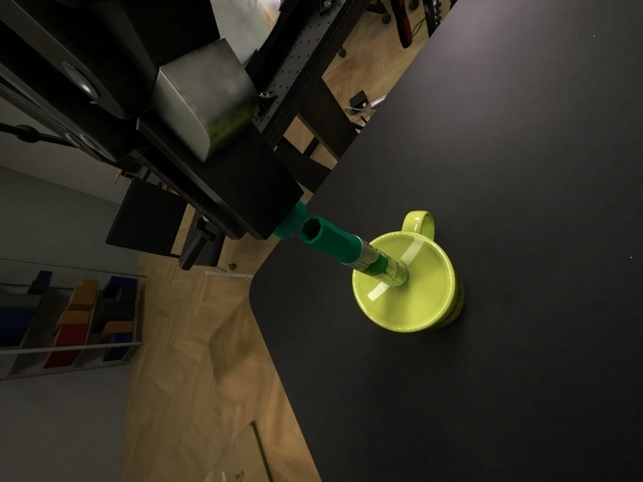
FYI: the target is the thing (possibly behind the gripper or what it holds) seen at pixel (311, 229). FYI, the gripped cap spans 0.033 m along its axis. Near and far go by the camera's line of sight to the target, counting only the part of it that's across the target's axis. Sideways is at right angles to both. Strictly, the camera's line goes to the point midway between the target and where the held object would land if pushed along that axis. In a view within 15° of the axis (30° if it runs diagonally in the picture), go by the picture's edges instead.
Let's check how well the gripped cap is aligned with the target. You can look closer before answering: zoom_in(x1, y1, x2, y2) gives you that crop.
zoom_in(260, 170, 360, 270)
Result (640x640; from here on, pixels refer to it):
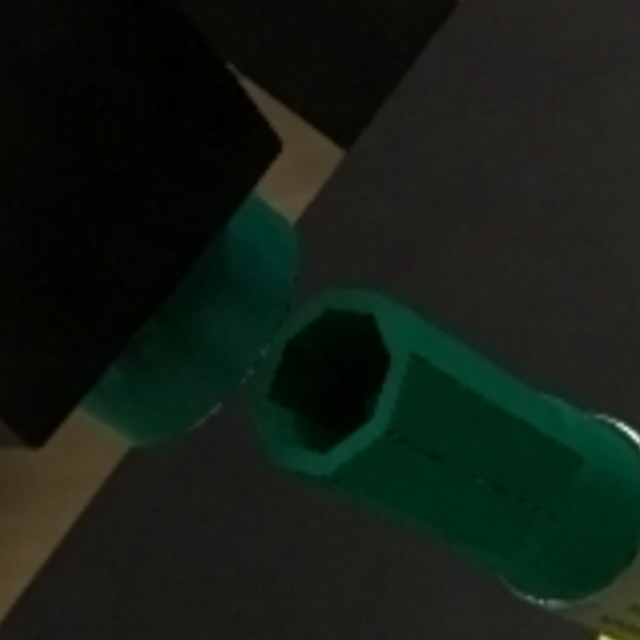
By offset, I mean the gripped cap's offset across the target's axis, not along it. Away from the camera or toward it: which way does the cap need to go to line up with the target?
toward
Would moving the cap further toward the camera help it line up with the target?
Yes
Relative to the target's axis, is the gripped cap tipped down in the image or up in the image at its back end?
up
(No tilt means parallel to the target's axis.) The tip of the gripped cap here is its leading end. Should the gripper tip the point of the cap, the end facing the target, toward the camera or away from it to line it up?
Away from it
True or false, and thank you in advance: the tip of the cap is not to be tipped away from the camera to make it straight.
False
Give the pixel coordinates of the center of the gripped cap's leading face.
[199, 327]
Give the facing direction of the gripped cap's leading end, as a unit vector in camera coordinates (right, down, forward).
[0.64, 0.47, 0.61]
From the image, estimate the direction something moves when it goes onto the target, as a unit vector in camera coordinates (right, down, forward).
[0.59, 0.29, 0.75]
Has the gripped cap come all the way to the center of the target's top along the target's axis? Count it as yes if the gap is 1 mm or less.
no
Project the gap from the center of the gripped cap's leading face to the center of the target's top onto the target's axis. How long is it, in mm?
7 mm
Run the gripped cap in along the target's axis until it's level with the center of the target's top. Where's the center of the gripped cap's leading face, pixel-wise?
[268, 364]
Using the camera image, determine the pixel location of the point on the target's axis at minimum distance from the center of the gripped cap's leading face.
[258, 343]
